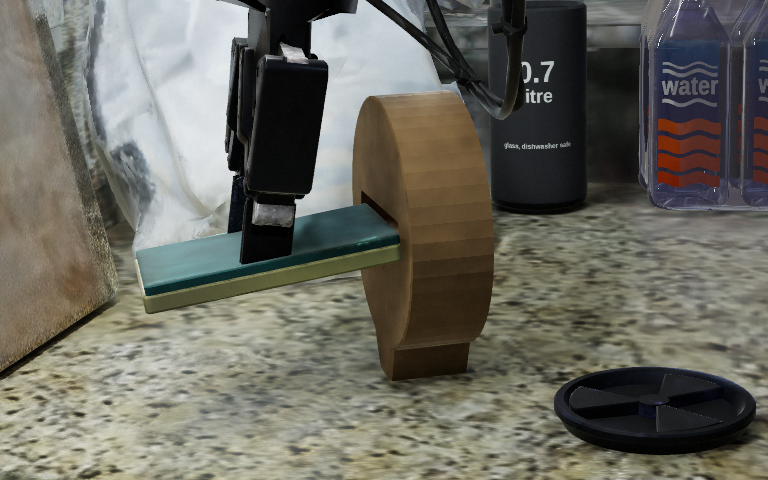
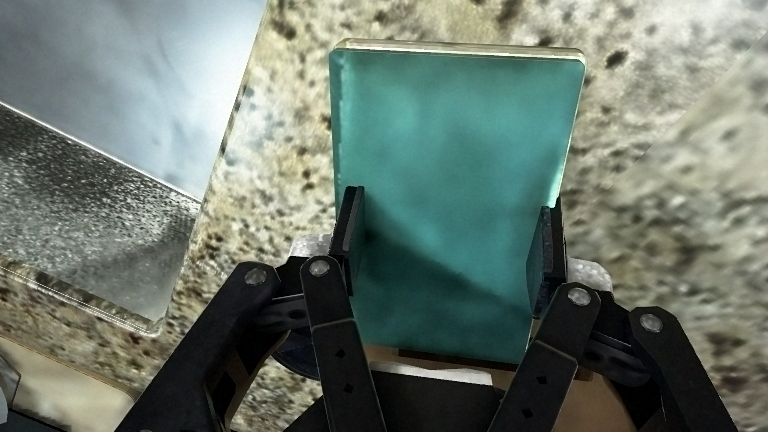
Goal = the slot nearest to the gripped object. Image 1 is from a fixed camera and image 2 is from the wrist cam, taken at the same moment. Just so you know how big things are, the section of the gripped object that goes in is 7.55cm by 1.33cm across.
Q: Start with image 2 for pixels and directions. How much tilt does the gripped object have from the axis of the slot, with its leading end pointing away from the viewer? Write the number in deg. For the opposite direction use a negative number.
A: -7

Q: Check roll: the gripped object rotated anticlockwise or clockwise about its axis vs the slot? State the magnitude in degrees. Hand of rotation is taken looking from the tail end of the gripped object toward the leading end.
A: 0°

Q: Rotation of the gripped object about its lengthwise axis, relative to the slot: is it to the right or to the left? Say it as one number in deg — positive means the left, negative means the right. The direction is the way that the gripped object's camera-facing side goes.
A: 0

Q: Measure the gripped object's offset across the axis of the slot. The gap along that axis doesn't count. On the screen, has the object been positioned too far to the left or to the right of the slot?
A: It has been positioned too far to the left.

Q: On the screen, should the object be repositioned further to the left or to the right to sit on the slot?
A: It should be repositioned further to the right.
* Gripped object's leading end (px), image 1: [384, 230]
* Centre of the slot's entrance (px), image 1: [379, 223]
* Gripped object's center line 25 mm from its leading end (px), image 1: [334, 240]
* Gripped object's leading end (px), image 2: [432, 342]
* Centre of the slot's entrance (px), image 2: [491, 349]
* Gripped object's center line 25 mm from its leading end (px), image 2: [435, 295]
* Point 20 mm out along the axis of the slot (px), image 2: [496, 317]
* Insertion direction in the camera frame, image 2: [0.02, 0.80, 0.60]
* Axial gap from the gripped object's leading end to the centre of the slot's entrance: 0.003 m
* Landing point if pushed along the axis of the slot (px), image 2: [431, 346]
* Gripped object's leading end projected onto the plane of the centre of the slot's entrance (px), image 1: [390, 229]

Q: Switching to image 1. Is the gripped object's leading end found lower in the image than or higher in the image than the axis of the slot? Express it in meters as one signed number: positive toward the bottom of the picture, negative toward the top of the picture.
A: 0.003

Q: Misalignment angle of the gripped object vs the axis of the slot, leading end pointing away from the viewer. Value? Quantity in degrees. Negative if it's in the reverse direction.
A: -2

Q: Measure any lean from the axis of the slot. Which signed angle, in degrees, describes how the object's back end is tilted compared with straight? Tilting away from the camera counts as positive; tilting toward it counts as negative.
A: +2°
